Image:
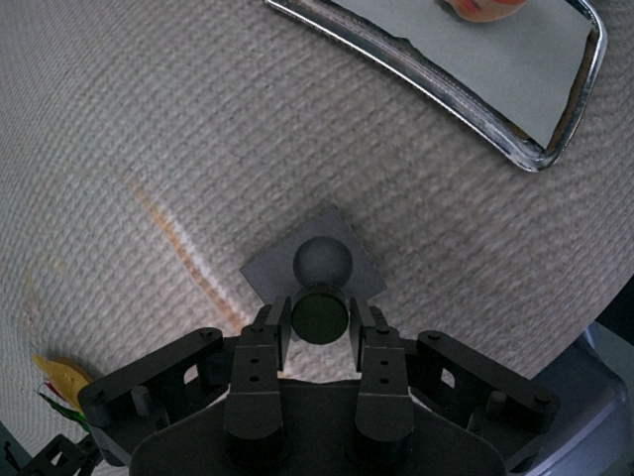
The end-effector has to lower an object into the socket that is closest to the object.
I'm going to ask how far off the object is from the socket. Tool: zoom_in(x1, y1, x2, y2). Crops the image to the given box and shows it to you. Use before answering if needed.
zoom_in(220, 250, 390, 420)
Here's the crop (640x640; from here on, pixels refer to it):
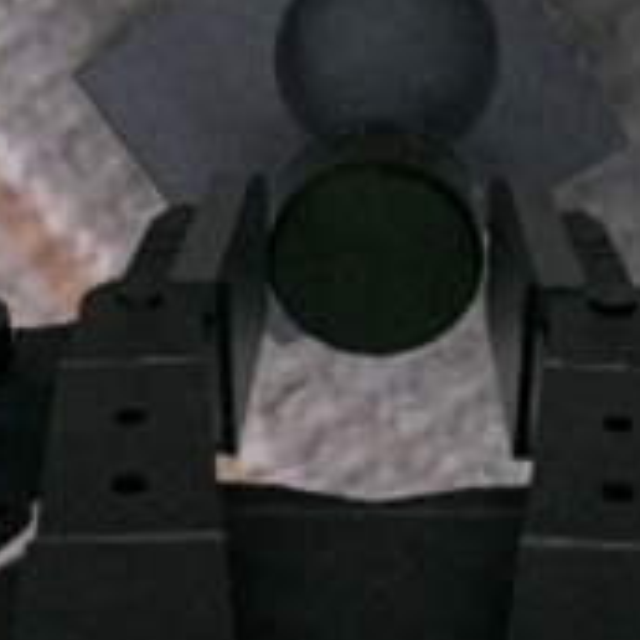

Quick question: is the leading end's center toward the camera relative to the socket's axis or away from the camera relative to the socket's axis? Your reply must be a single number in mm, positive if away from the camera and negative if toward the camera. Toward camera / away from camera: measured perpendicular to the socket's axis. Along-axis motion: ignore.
19.6

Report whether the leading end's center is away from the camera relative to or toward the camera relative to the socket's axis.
away

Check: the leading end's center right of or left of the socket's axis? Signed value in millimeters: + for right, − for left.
-0.3
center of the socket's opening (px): [386, 59]
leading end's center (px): [376, 214]
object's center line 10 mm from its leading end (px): [375, 242]
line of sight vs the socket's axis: 16.6 deg
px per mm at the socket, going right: 6.3
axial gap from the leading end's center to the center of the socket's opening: 15.8 mm
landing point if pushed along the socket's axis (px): [378, 174]
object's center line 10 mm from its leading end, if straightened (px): [375, 242]
